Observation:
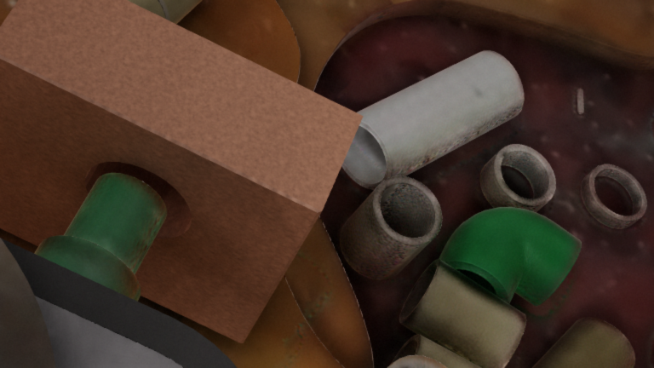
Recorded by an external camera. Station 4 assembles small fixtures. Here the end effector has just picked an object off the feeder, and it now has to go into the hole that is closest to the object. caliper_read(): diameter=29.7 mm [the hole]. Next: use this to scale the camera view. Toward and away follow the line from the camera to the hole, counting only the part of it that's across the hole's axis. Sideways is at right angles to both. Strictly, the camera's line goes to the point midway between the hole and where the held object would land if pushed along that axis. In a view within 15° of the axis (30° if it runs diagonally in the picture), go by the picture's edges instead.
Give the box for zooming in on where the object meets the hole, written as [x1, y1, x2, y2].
[70, 100, 290, 320]
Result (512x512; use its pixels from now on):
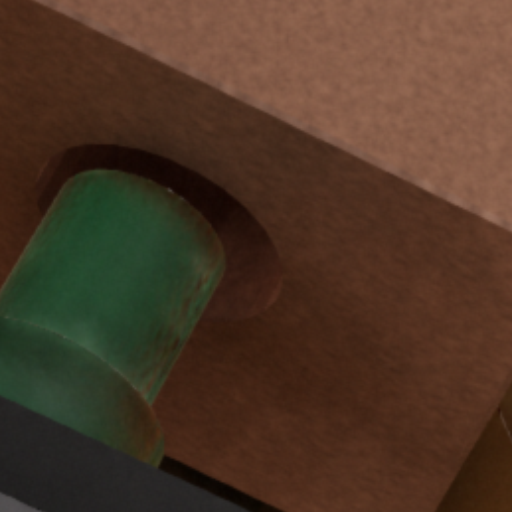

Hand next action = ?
Move the object 1.7 mm right and 4.9 mm to the far side. Then push it straight in.

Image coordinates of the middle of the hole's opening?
(158, 235)

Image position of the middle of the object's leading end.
(144, 228)

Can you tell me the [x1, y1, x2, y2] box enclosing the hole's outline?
[35, 144, 282, 321]

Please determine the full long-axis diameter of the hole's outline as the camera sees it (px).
270 px

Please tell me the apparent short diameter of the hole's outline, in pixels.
142 px

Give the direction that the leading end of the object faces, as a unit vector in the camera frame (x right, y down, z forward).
[0.34, -0.74, 0.59]

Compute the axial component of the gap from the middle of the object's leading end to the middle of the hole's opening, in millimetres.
3.1 mm

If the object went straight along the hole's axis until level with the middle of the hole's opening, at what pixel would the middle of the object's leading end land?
(156, 207)

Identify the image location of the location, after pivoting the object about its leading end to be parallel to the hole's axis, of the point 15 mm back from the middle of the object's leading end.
(87, 333)

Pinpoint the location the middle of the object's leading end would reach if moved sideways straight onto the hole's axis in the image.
(147, 256)
